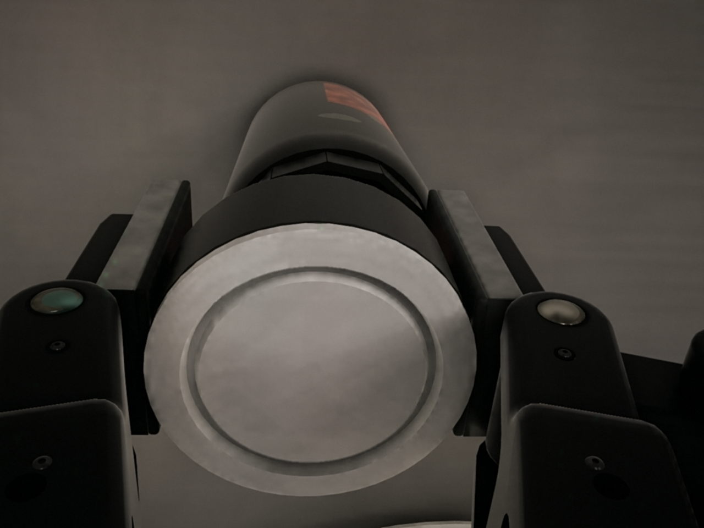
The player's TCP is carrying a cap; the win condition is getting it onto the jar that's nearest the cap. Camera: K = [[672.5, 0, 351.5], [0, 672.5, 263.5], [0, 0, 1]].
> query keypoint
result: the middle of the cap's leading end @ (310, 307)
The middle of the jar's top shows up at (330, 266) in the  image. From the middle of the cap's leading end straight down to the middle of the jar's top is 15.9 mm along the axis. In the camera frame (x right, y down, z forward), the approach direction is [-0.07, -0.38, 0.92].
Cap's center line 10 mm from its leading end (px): (312, 347)
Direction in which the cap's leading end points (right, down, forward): [-0.07, -0.48, 0.87]
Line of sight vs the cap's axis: 32 deg
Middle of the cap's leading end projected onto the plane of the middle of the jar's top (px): (309, 265)
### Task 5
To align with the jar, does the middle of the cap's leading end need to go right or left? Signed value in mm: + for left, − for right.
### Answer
-3.5
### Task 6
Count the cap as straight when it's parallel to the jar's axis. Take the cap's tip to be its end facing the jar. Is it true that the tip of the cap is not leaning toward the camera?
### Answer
No
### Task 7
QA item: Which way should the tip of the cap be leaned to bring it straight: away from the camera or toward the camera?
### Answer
The tip should be leaned 6° away from the camera.
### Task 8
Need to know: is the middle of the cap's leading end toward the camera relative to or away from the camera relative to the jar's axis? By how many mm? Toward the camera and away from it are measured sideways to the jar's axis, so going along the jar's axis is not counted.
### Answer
Toward, 0.4 mm
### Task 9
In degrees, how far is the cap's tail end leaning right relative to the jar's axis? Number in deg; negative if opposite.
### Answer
0
